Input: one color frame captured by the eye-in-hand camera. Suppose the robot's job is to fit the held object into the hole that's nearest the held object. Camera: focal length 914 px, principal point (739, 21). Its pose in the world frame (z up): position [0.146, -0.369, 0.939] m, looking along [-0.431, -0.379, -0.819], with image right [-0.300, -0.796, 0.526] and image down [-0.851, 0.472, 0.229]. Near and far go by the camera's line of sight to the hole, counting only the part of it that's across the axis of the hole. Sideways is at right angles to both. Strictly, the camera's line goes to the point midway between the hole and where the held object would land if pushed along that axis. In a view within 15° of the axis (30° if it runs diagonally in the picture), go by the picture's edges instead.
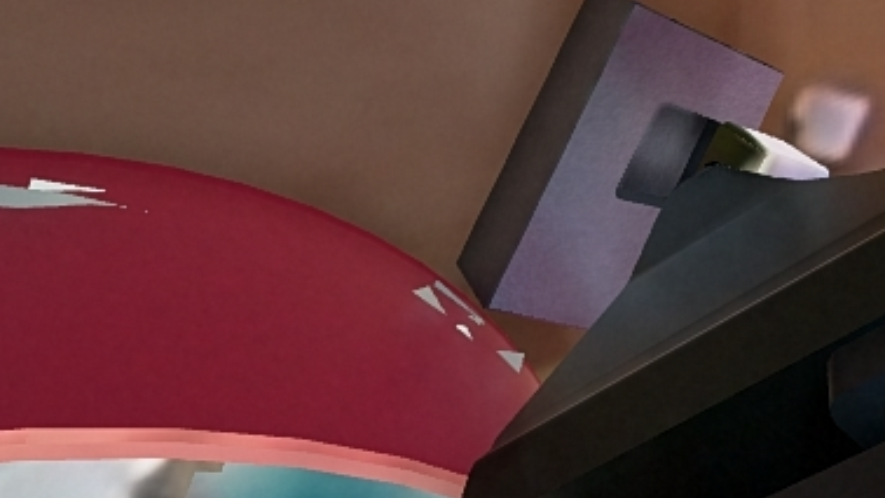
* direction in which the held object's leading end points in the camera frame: [-0.57, -0.27, 0.78]

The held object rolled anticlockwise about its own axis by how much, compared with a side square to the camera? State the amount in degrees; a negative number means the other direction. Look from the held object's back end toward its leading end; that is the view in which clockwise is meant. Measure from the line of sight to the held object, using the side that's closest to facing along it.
+13
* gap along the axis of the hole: 19.6 mm
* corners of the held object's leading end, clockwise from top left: (722, 116), (788, 143), (740, 239), (671, 220)

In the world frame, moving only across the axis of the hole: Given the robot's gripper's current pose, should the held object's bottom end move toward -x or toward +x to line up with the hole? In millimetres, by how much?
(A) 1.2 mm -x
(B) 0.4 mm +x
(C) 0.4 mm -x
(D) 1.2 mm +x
A
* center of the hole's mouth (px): (673, 160)

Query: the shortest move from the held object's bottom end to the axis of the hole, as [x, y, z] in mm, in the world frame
[-1.2, 3.7, 0.0]
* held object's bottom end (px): (731, 180)
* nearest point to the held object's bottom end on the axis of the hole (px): (718, 195)

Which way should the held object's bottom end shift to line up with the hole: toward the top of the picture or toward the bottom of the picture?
down

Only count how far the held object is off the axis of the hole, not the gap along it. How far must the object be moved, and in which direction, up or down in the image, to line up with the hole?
3.9 mm down
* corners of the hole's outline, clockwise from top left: (660, 97), (730, 126), (685, 219), (612, 196)

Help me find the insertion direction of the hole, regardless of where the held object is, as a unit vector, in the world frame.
[0.00, 0.00, -1.00]

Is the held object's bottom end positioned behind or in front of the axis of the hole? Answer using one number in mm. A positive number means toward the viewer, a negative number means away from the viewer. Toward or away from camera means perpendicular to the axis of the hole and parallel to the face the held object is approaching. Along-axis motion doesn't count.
-0.5

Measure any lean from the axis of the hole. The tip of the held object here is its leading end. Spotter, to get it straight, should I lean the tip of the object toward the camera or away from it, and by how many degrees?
Away from the camera, 4°

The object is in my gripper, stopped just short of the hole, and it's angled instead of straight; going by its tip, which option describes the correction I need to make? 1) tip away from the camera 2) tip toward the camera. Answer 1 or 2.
1
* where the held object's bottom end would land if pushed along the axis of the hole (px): (685, 147)
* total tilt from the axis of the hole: 4°
